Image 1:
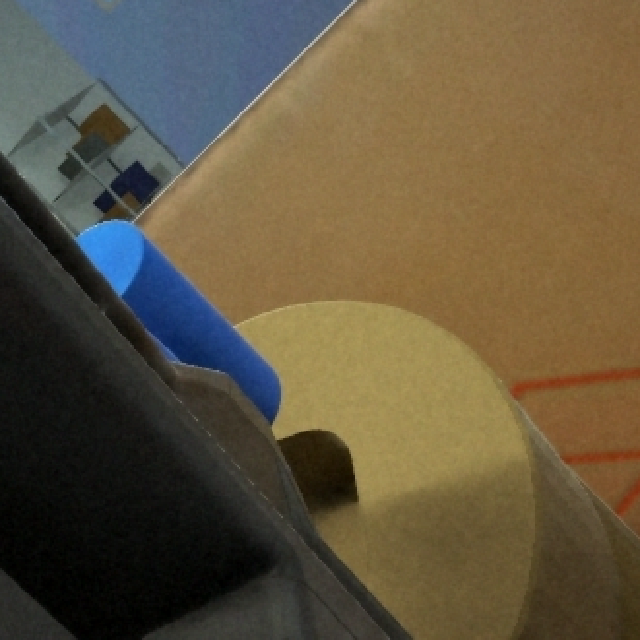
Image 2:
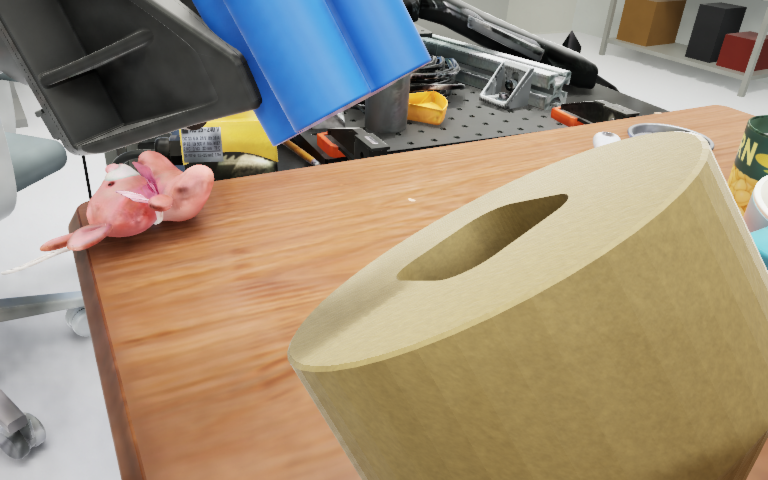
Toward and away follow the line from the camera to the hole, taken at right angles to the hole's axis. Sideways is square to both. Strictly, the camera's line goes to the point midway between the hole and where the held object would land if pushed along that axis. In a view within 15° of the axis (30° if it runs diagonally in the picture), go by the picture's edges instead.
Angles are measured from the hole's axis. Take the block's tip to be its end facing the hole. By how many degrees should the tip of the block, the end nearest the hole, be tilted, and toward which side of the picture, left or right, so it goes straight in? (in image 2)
2° to the right
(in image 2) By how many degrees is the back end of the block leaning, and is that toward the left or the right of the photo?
2°, toward the right.
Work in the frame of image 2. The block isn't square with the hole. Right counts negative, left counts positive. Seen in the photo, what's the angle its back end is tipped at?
-2°
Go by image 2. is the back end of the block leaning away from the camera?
no
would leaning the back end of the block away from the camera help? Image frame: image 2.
yes
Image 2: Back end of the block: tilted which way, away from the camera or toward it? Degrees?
Toward the camera, 2°
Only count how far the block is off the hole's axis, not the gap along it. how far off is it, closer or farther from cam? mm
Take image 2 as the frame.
farther, 5 mm
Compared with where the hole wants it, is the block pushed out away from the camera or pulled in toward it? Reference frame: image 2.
Pushed out
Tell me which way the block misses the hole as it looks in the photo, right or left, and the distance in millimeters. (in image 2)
Left, 11 millimeters
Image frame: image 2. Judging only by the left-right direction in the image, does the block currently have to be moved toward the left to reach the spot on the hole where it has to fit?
No
